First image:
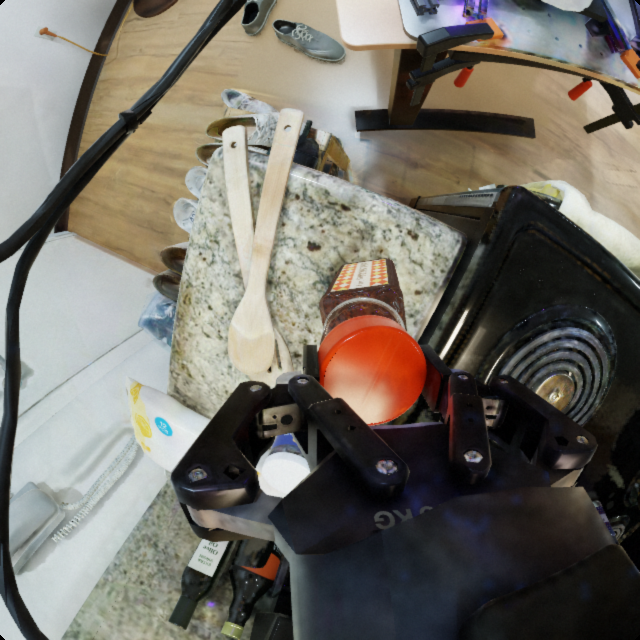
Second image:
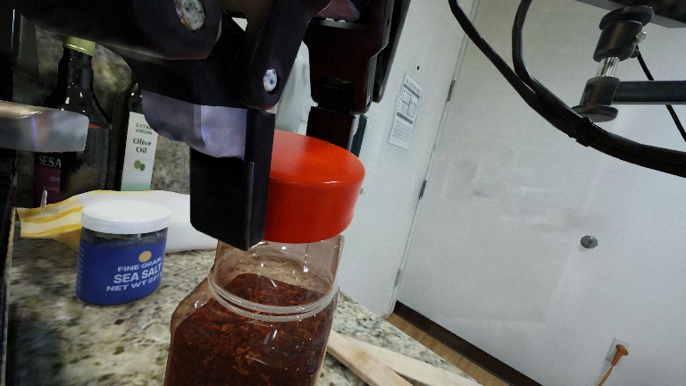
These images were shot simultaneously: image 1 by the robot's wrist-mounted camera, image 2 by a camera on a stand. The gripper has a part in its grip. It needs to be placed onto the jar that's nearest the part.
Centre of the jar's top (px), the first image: x=362, y=352
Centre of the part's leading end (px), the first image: x=366, y=363
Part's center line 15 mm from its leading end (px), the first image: x=372, y=375
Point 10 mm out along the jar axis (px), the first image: x=360, y=360
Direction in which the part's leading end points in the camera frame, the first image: [-0.06, -0.26, 0.96]
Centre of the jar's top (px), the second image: x=286, y=225
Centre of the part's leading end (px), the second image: x=285, y=201
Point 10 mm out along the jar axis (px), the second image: x=291, y=203
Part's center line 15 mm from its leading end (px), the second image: x=291, y=166
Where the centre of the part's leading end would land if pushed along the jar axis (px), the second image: x=280, y=226
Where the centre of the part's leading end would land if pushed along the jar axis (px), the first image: x=367, y=354
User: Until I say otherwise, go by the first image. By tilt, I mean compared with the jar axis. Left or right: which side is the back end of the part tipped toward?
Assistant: Right
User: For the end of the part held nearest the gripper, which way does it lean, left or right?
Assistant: right
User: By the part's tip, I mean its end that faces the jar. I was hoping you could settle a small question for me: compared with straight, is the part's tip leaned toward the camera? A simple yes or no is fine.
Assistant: No
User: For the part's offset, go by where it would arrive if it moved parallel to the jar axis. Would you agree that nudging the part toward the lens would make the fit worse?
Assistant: No
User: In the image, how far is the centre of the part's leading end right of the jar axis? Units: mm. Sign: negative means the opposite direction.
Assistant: +3
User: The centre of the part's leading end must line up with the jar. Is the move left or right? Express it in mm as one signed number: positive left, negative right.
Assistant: +3
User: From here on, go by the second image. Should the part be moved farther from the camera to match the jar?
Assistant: Yes
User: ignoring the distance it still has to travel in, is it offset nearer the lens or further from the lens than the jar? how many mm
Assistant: nearer the lens, 2 mm
